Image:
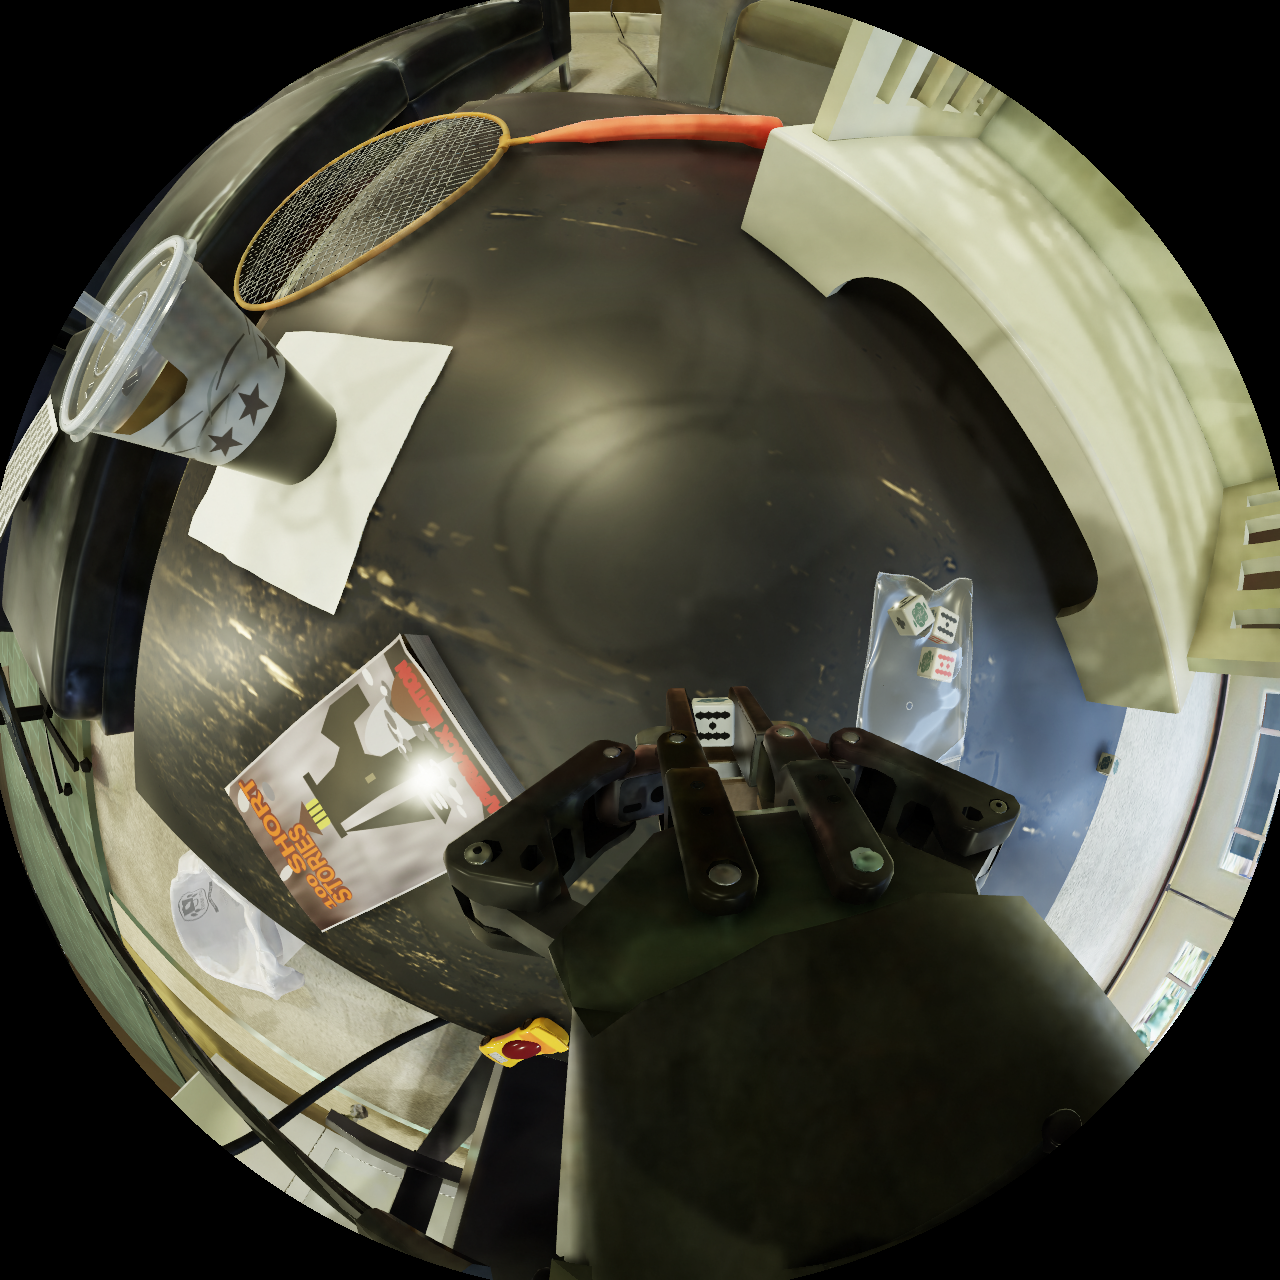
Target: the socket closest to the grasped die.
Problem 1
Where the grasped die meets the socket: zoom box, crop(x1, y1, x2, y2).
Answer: crop(640, 690, 760, 810)
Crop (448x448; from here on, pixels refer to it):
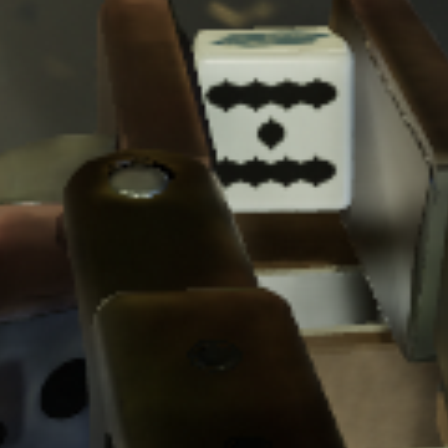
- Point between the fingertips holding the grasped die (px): [249, 77]
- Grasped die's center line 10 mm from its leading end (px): [269, 96]
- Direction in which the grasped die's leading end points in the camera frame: [0.03, 1.00, 0.01]
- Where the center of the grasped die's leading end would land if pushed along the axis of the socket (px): [269, 289]
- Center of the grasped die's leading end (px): [270, 194]
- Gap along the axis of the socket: 10 mm
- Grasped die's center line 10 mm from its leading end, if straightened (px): [270, 96]
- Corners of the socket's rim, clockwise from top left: [214, 277], [382, 269], [423, 321], [237, 331]

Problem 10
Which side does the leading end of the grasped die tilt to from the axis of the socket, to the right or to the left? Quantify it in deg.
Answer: 0°

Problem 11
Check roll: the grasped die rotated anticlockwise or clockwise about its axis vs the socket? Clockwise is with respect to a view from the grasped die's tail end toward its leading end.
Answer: Clockwise
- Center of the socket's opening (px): [314, 299]
